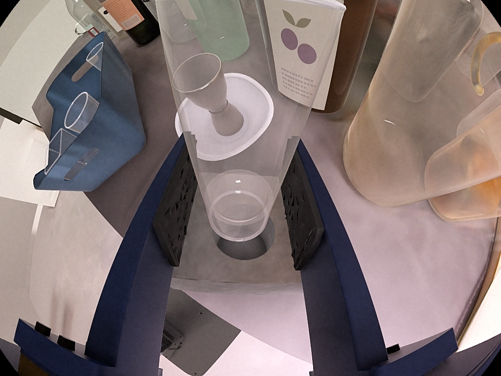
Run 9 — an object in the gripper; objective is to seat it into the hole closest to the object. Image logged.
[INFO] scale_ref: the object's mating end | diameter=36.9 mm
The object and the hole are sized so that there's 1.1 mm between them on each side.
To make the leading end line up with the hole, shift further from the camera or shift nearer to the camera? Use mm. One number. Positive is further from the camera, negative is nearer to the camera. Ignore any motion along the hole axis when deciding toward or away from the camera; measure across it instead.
-2.7
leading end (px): (238, 215)
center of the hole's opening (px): (243, 230)
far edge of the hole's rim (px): (246, 204)
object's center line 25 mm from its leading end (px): (239, 188)
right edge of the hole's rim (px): (275, 232)
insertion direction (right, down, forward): [-0.08, 0.62, 0.78]
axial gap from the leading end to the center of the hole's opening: 13.1 mm
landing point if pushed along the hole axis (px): (237, 225)
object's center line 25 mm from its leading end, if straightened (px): (240, 187)
